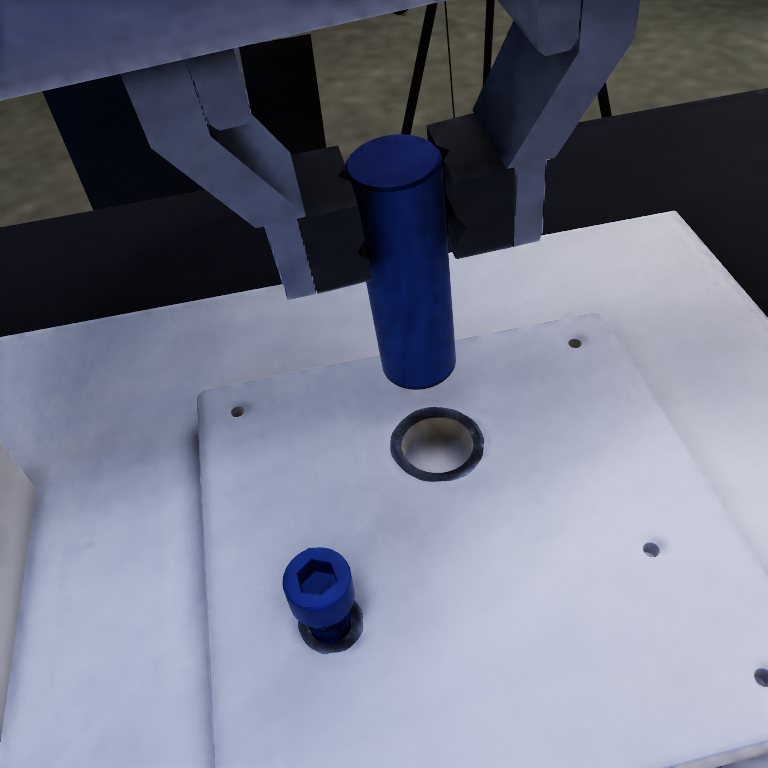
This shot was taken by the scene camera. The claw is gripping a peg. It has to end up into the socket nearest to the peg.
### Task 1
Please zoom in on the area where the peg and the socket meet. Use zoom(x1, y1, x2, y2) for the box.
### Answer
zoom(220, 110, 650, 540)
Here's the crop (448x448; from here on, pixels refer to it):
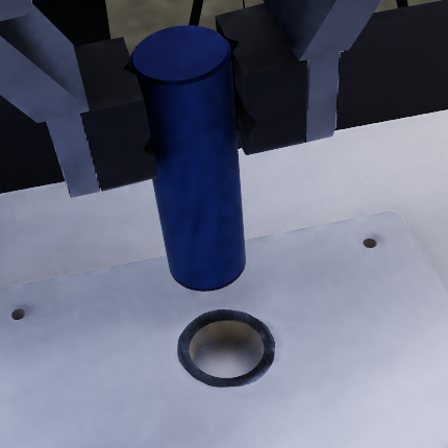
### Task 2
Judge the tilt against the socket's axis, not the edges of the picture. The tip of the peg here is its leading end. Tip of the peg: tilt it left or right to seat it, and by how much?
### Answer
Left by 3°
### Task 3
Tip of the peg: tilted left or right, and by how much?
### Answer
Right by 3°
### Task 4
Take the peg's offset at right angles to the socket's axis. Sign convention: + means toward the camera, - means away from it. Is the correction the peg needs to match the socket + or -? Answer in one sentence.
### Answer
The correction is +.
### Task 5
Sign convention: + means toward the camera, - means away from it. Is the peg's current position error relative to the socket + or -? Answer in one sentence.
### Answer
The error is -.
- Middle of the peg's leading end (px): (207, 263)
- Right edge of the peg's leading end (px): (246, 260)
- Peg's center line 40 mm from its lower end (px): (186, 101)
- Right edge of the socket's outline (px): (264, 346)
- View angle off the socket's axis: 38°
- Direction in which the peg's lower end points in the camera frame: [0.12, 0.64, 0.76]
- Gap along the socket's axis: 27 mm
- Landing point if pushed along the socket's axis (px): (211, 345)
